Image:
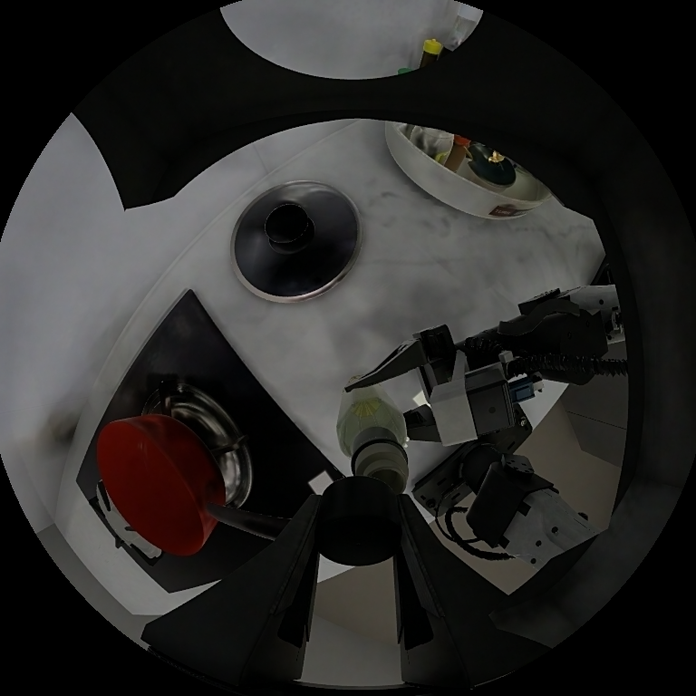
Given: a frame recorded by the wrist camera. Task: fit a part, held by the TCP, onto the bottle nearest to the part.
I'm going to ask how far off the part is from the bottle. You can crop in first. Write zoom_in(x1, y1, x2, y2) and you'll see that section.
zoom_in(300, 410, 470, 580)
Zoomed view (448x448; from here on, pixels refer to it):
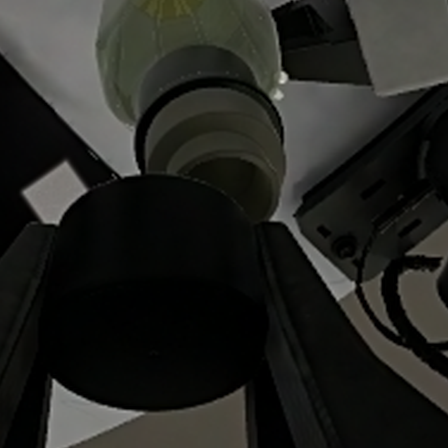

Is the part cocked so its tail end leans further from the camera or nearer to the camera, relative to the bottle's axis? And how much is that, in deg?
7° further

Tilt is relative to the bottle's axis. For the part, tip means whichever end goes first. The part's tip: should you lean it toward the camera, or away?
away

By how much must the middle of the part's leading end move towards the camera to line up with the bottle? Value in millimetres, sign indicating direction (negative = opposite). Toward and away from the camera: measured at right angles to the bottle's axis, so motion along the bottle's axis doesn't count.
2.4

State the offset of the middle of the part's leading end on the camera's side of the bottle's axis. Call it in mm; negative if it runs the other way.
-2.4

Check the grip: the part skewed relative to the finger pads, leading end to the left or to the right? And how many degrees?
1° left

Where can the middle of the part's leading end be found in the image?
(154, 247)

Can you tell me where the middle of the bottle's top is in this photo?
(223, 199)

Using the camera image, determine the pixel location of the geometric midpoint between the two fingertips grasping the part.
(154, 247)

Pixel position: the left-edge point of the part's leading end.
(55, 253)

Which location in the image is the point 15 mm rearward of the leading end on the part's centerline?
(154, 317)

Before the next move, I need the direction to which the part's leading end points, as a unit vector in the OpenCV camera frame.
[0.03, -0.12, 0.99]

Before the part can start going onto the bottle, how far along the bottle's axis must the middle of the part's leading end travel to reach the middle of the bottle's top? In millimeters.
7.9 mm

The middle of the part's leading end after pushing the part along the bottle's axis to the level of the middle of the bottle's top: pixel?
(153, 220)

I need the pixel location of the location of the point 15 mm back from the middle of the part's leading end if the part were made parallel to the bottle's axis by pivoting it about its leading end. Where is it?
(155, 308)
